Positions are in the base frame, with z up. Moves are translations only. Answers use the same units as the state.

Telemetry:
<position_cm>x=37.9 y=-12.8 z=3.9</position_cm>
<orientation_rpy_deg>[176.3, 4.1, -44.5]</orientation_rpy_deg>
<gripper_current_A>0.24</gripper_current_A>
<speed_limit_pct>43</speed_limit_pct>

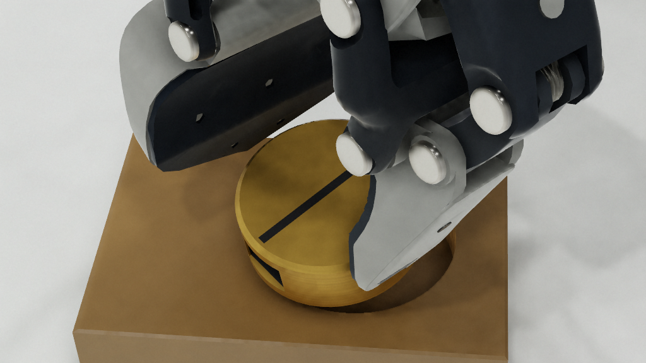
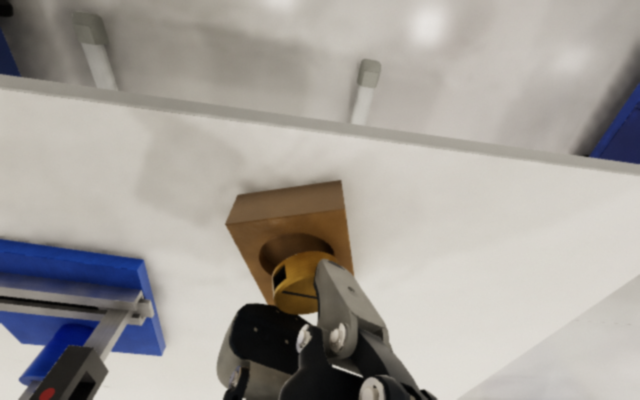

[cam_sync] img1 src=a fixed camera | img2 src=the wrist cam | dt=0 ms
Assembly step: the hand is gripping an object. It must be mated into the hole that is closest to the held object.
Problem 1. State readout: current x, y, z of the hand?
x=37.9 y=-12.8 z=3.9
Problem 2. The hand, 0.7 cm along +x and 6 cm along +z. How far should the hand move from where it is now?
x=0.7 y=0.0 z=6.0
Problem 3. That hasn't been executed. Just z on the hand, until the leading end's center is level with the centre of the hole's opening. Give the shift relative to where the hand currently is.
x=0.0 y=0.0 z=-0.6
